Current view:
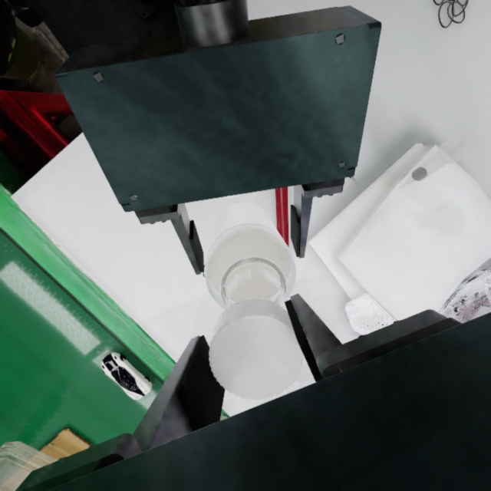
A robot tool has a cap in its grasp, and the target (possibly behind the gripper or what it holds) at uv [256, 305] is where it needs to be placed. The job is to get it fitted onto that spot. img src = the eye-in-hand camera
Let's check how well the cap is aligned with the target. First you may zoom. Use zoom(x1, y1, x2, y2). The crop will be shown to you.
zoom(170, 240, 350, 420)
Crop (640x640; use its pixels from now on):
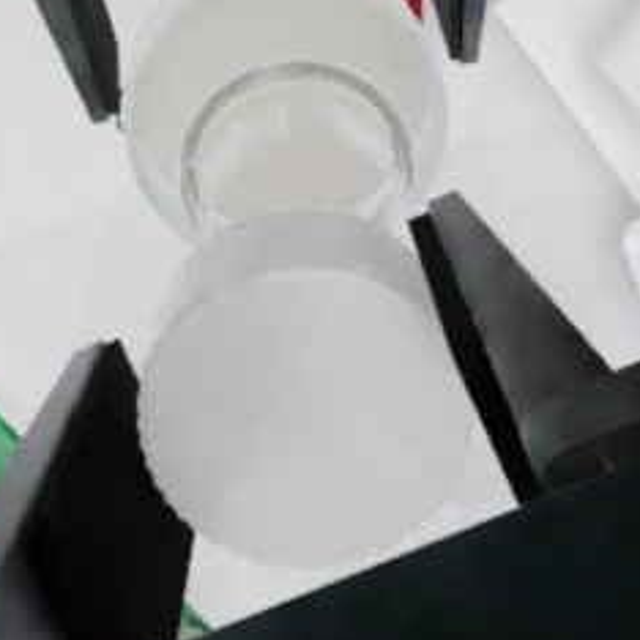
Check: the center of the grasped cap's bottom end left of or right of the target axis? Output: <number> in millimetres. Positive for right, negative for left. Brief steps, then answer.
Leading end at (301,346), target at (306,231)
Gap along the axis ≈ 28.2 mm
Pushed straight on, it lands at (287,243)
Its miss has a component of 21.1 px left
Scale that way ≈ 6.57 px/mm
Offset = 21.1 / 6.57 = 3.2 mm
Answer: -3.2
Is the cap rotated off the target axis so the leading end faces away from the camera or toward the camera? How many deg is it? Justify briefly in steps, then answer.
Leading end at (301,346)
10 mm back along its center line: (304,383)
If it were straight, that would be at (308,392)
The difference has a component of 8.9 px toward the camera
At about 7.27 px/mm, that's 8.9 / 7.27 = 1.2 mm
Its back end leans asin(1.2 / 10) = 7° that way, so its leading end points away from the camera
Answer: Away, 7°
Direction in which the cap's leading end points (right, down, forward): [0.00, -0.16, 0.99]
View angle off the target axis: 27°
